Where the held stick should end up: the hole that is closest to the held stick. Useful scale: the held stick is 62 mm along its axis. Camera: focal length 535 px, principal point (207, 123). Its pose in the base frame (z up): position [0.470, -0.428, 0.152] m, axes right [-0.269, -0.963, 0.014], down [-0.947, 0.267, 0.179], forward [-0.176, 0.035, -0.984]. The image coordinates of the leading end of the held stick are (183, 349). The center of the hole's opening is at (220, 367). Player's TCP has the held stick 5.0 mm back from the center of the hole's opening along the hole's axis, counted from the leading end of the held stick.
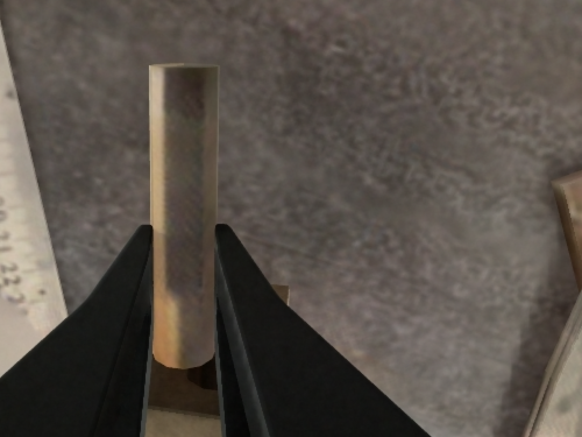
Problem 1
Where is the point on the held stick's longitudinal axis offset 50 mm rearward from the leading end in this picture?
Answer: (182, 125)
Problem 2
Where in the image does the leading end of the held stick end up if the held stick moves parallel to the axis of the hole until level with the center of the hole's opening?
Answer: (184, 370)
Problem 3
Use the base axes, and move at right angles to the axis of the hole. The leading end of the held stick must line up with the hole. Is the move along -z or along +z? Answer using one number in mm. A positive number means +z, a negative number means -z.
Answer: -1.0
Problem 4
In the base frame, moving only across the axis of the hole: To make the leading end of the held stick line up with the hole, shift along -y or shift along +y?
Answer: -y
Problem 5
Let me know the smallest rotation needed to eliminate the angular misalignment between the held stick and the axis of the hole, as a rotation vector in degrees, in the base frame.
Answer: [0, 0, 0]
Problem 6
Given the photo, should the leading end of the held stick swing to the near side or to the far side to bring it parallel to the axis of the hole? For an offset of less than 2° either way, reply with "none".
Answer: none
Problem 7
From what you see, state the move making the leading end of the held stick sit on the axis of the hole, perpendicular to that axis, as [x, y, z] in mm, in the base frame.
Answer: [-2.2, -7.9, -1.0]
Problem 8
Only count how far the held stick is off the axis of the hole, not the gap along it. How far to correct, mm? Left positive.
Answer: -8.1 mm
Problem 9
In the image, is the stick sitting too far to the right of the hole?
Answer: No
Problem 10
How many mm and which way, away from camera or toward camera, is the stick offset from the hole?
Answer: 1.1 mm toward the camera.
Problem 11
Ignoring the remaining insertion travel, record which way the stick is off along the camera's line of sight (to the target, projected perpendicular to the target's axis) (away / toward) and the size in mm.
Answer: Toward, 1.1 mm
